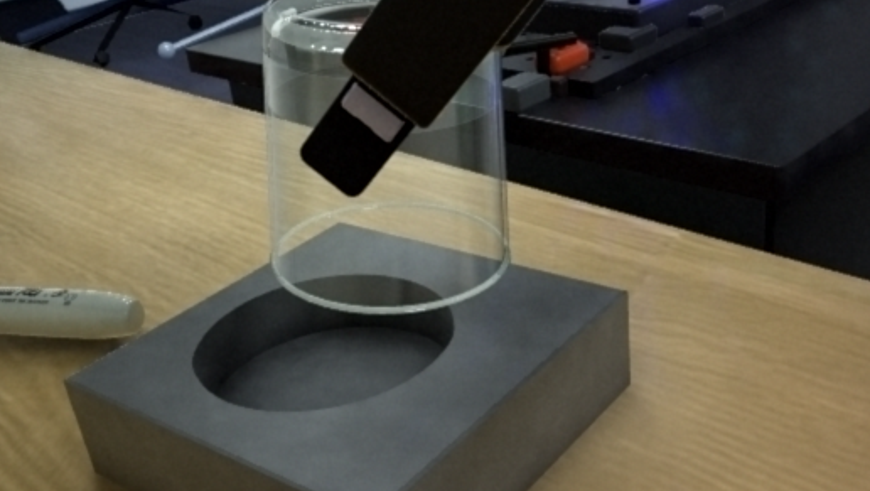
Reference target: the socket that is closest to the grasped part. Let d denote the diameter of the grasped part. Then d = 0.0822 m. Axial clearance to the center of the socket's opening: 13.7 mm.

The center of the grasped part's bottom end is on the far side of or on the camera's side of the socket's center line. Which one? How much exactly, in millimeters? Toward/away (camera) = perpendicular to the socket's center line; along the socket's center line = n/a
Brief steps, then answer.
Leading end at [391, 257], socket at [324, 336]
Gap along the axis ≈ 13.7 mm
Pushed straight in, it lands at [396, 292]
Its miss has a component of 31.0 px away from the camera
Scale that way ≈ 1.41 px/mm
Offset = 31.0 / 1.41 = 22.0 mm
Answer: 22.0 mm to the far side
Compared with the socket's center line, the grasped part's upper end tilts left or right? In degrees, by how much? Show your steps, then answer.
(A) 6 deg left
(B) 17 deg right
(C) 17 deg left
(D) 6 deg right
Leading end at [391, 257]
30 mm back along its center line: [388, 176]
If it were straight, that would be at [379, 176]
The difference has a component of 8.8 px right
At about 3.02 px/mm, that's 8.8 / 3.02 = 2.9 mm
Its upper end leans asin(2.9 / 30) = 6° that way, so its leading end points left
Answer: D
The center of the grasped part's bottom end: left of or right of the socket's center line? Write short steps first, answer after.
Leading end at [391, 257], socket at [324, 336]
Gap along the axis ≈ 13.7 mm
Pushed straight in, it lands at [396, 292]
Its miss has a component of 78.5 px right
Scale that way ≈ 2.94 px/mm
Offset = 78.5 / 2.94 = 26.7 mm
Answer: right
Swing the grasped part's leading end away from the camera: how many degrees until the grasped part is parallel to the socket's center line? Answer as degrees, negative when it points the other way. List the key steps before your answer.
If it were straight, the grasped part would be seen about 64° from end-on
It's seen about 63° from end-on
Its upper end leans 64 - 63 = 1° towards the camera, so its leading end points away from the camera
Answer: -1
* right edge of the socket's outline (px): [453, 313]
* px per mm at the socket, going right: 3.1
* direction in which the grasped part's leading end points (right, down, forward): [0.00, 0.88, 0.48]
